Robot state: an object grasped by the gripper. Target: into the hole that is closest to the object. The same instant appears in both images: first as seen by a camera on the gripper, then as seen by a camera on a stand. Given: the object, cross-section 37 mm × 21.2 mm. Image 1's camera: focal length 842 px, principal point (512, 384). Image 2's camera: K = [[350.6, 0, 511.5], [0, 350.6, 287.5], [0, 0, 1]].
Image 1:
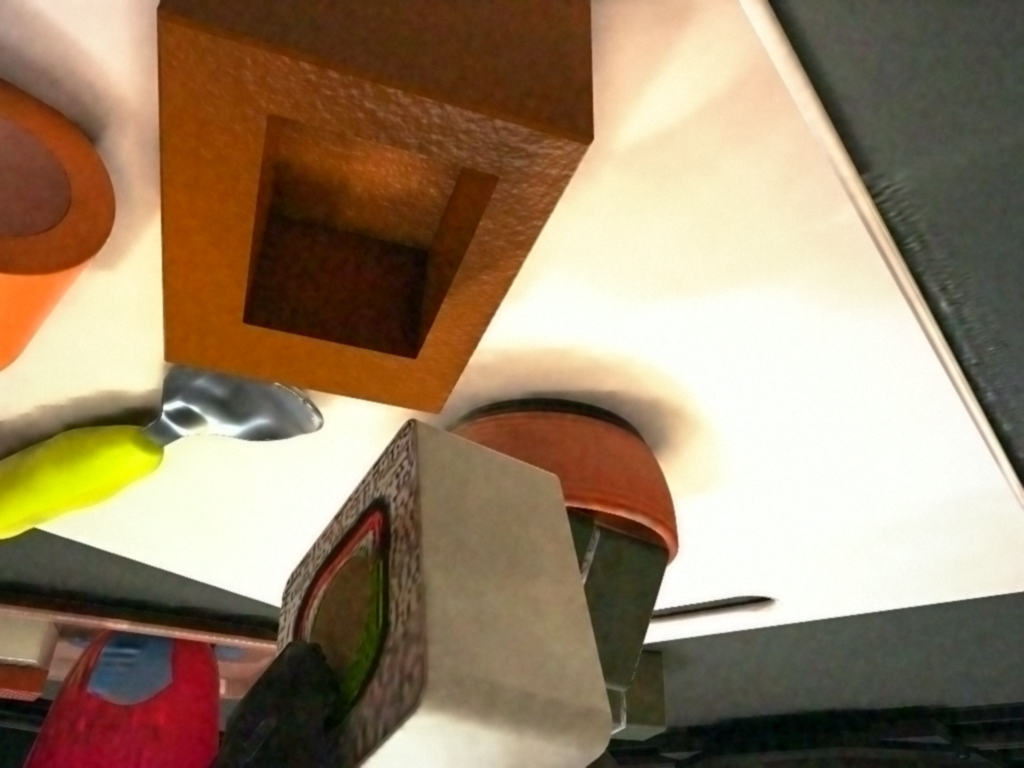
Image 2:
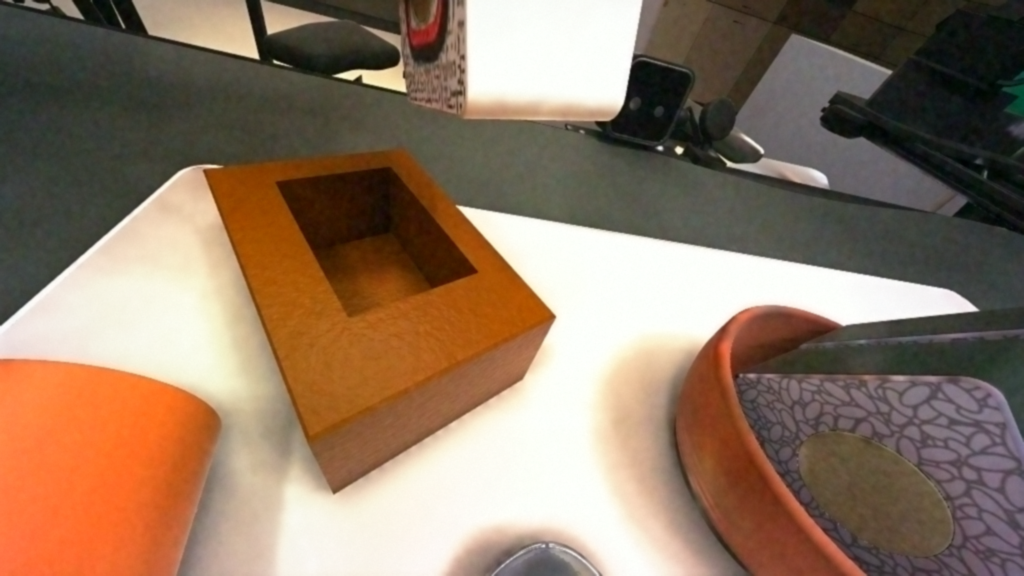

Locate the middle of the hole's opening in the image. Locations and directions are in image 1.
(355, 258)
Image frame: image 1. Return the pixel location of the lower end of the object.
(414, 526)
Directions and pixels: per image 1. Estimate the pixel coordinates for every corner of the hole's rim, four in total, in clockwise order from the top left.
(267, 112), (500, 176), (416, 359), (242, 323)
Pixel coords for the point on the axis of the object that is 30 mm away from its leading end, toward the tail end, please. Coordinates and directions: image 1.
(423, 741)
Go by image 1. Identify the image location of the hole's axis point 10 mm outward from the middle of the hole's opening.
(345, 319)
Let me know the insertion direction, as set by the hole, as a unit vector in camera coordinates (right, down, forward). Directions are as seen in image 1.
[0.03, -0.85, 0.52]
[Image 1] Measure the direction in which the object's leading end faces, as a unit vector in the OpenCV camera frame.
[-0.12, -0.64, 0.76]
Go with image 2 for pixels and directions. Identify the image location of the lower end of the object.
(494, 111)
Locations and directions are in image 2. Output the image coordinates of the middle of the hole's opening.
(374, 225)
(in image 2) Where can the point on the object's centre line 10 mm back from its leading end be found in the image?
(495, 35)
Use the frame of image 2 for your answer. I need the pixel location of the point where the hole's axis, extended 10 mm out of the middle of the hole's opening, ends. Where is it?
(372, 185)
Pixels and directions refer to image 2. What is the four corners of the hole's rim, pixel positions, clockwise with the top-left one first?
(274, 181), (390, 166), (479, 272), (348, 318)
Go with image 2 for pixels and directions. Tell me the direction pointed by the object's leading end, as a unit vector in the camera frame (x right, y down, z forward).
[-0.04, 0.87, 0.49]
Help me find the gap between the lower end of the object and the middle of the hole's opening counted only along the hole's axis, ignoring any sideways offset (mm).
30 mm
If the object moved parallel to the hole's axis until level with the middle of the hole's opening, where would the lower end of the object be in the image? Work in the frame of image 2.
(466, 251)
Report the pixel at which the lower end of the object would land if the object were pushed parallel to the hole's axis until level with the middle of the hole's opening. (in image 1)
(433, 339)
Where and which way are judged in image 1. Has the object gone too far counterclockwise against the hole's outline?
No
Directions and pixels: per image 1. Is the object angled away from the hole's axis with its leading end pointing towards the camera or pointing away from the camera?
away
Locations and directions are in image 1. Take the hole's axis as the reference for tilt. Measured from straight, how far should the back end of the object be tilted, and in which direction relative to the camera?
20.0°, away from the camera
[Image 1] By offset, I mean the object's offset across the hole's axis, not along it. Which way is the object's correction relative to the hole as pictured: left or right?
Left
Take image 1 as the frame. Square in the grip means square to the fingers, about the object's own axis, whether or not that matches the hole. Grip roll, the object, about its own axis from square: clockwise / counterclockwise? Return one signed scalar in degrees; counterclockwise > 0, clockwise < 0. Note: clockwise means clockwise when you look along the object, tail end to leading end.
-1.3
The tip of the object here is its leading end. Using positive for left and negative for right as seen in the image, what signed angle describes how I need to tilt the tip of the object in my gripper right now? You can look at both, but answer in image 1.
-4.9°
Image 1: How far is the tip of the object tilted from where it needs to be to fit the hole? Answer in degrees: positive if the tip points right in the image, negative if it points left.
-4.9°
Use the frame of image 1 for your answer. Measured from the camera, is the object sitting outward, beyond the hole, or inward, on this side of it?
Outward
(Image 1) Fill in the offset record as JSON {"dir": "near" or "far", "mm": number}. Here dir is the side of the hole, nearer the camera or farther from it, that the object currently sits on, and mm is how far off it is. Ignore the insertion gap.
{"dir": "far", "mm": 17}
